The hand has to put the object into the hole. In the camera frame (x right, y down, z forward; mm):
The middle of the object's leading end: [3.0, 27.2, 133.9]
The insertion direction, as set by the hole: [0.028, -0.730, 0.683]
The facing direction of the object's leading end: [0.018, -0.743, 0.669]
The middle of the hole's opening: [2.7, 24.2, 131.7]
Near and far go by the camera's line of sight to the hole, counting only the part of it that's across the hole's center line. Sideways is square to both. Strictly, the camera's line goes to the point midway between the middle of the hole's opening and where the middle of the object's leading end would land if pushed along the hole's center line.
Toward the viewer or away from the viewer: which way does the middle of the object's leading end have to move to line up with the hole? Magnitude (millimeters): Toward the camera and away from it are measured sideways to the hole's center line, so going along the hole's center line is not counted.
Toward, 3.6 mm
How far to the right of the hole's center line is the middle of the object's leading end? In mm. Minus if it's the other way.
+0.3
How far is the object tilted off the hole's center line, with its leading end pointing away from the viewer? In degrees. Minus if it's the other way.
-1
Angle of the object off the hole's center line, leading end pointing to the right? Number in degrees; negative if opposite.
-1
